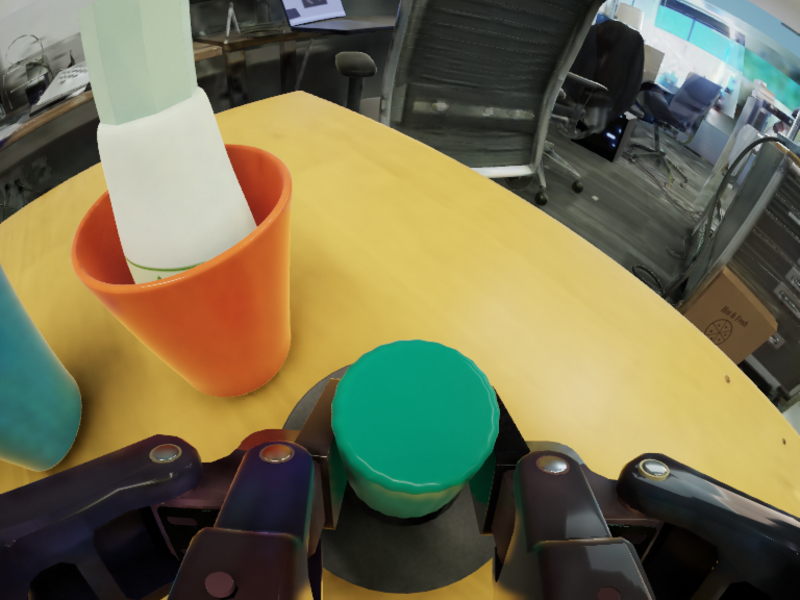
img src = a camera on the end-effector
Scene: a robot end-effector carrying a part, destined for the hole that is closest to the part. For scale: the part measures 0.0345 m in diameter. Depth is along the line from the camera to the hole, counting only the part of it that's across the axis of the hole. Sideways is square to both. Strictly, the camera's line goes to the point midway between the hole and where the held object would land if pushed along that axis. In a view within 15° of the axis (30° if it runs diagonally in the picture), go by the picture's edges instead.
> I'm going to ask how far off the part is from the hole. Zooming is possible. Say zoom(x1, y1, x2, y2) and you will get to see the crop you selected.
zoom(270, 340, 470, 540)
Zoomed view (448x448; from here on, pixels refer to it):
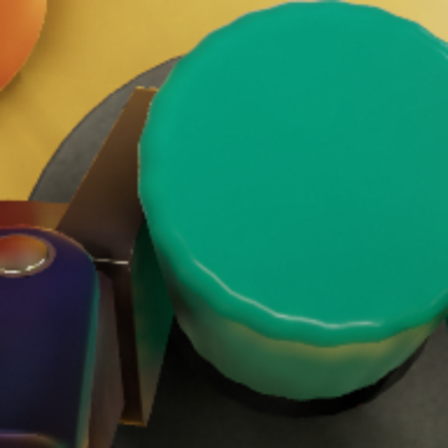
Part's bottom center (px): (304, 269)
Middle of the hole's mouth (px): (301, 281)
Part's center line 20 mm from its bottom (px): (315, 219)
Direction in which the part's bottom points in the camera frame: [-0.04, 0.66, 0.75]
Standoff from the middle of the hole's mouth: 4.5 mm
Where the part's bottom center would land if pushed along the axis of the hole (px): (300, 277)
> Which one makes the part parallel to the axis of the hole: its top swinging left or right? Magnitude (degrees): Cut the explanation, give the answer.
3° right
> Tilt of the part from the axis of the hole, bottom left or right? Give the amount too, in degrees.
3° right
